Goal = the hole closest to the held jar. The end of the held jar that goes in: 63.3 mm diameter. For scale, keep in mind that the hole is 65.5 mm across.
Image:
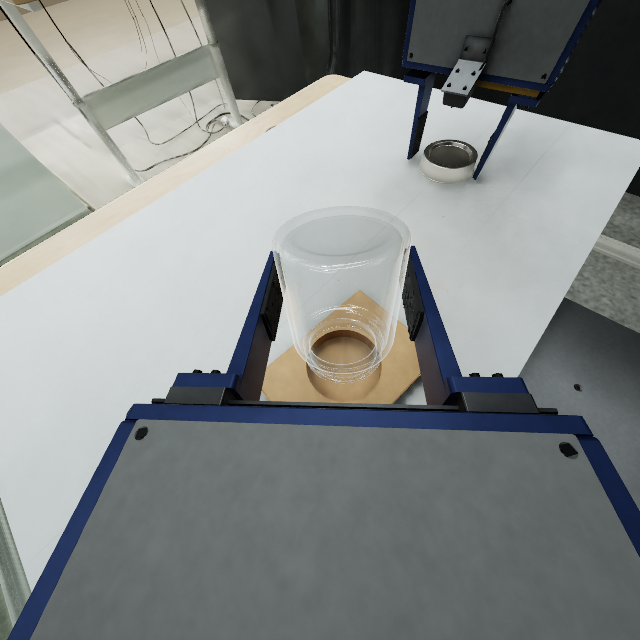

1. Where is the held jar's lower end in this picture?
x=342, y=351

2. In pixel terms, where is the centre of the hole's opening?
x=343, y=363

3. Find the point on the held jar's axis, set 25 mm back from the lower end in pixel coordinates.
x=342, y=329

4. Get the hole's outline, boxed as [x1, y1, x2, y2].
[306, 329, 381, 402]

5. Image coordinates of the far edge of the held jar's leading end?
x=342, y=325

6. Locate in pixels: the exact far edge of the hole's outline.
x=342, y=329

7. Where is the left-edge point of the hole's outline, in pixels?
x=306, y=363

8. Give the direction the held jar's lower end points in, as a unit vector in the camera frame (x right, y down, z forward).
[0.07, 0.73, 0.68]

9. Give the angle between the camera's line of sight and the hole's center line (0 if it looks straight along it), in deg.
19

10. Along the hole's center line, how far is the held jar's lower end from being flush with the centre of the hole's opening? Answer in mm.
Hard to tell at this size: about 13 to 37 mm. A closer look would help.

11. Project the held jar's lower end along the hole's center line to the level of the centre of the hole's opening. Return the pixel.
x=343, y=360

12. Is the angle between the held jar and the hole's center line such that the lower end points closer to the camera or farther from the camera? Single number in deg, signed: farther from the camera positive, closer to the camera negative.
-18

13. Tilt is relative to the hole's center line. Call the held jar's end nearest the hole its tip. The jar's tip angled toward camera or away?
toward

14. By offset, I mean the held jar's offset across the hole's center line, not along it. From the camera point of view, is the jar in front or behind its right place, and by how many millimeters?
Behind, 3.0 mm

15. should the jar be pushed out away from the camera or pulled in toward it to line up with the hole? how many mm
pulled in toward the camera, 3.0 mm

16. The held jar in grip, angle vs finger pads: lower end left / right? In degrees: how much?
0°

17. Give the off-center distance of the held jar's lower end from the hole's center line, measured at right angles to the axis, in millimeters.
3.0
